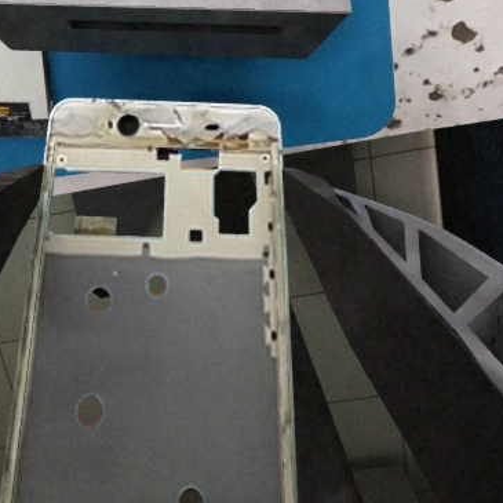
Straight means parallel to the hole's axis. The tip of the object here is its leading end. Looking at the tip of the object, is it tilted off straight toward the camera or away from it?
Toward
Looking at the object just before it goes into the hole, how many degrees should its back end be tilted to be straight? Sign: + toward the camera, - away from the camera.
+3°
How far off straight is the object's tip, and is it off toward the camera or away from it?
3°, toward the camera
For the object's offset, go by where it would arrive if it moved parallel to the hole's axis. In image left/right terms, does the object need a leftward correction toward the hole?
No
